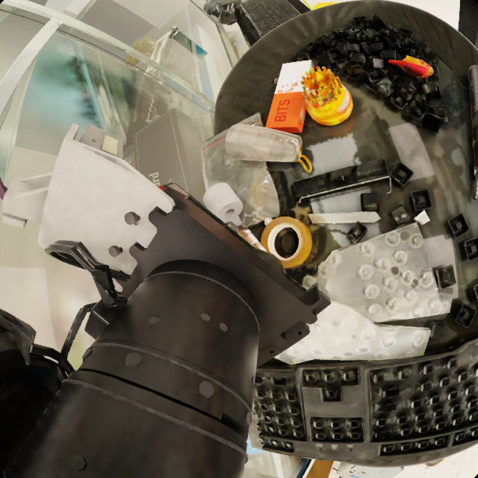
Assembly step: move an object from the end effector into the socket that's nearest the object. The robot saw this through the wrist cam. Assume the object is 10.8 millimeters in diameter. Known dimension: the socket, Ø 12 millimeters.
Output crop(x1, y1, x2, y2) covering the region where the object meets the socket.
crop(190, 190, 290, 290)
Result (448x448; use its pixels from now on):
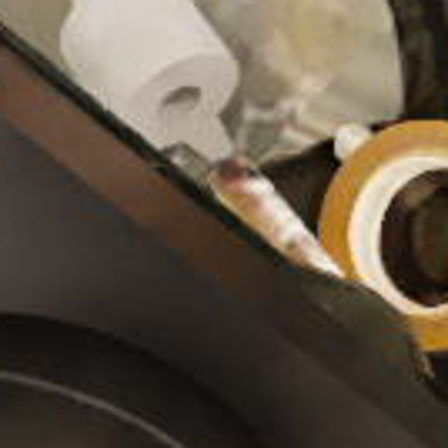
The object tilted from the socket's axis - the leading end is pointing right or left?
left
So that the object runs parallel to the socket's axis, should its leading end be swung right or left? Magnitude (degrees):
right, 4 degrees
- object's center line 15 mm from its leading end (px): (266, 221)
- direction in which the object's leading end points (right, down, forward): [-0.55, -0.72, 0.42]
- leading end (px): (225, 169)
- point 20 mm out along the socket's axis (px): (222, 169)
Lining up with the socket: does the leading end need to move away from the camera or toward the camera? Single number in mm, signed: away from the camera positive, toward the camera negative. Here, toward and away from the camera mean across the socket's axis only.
7
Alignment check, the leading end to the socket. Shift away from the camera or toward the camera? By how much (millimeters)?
away, 7 mm
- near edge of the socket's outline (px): (170, 92)
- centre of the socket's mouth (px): (178, 104)
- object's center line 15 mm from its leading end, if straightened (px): (262, 224)
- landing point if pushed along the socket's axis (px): (170, 88)
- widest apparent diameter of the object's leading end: 44 px
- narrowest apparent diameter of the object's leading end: 20 px
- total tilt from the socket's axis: 4 degrees
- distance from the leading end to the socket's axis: 7 mm
